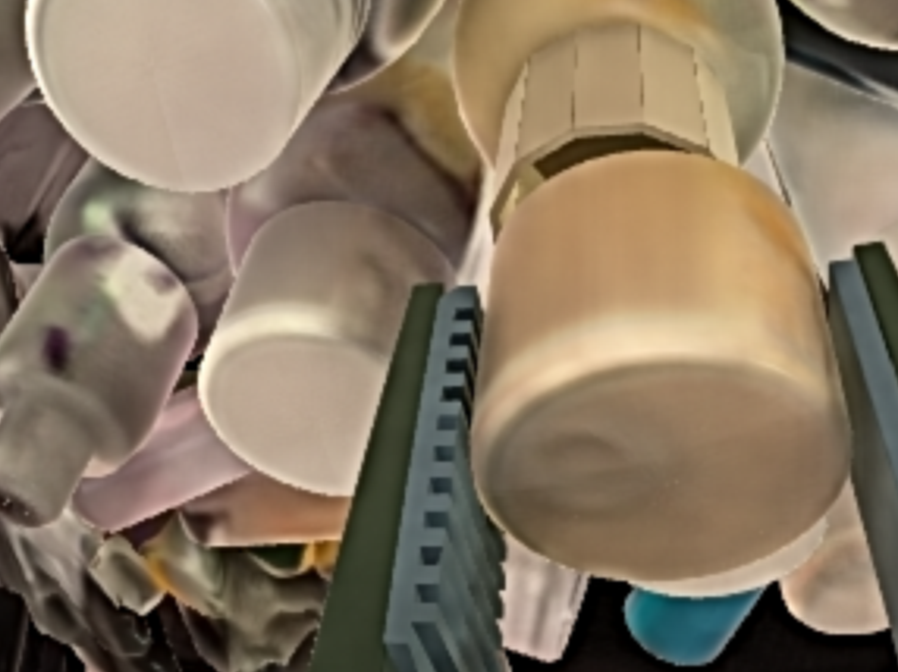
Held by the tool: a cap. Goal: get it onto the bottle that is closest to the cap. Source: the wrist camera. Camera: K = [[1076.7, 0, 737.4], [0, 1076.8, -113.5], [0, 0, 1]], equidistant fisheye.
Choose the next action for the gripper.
Shift the cap 3.8 mm left and 0.7 mm toward the camera. Then guide it straight on.
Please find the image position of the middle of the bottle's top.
(619, 234)
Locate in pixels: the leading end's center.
(652, 282)
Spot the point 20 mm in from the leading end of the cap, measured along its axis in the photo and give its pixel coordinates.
(661, 397)
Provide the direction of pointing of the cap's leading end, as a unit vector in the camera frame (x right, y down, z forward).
[-0.11, -0.32, 0.94]
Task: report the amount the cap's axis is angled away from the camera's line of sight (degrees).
39.6
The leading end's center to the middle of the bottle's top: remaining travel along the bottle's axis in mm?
9.4 mm
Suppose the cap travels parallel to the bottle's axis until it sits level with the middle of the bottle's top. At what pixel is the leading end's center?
(649, 237)
